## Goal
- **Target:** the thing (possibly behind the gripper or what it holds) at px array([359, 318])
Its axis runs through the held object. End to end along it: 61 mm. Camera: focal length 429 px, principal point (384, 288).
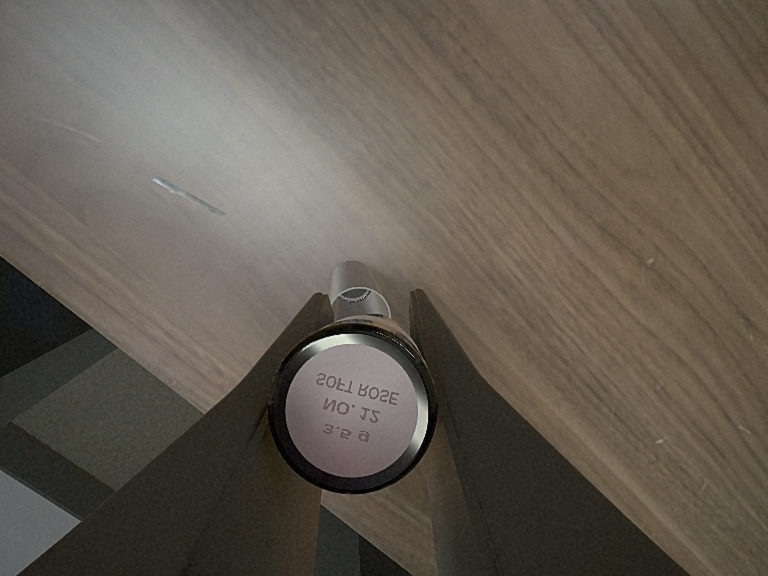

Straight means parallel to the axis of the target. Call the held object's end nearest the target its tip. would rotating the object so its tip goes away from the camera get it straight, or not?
no

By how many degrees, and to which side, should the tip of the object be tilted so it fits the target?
4° to the left

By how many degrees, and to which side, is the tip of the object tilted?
4° to the right

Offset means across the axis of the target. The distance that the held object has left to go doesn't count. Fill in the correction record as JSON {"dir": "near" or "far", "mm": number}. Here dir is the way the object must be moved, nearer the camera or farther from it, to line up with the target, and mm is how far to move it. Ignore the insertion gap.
{"dir": "near", "mm": 2}

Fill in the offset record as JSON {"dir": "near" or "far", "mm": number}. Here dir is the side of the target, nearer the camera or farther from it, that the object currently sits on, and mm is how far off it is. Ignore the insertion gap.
{"dir": "far", "mm": 2}

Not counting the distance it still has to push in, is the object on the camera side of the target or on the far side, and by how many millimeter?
On the far side, 2 mm.

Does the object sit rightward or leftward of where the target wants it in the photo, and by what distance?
Rightward, 2 mm

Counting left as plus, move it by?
2 mm

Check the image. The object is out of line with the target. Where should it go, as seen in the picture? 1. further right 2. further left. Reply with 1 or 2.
2
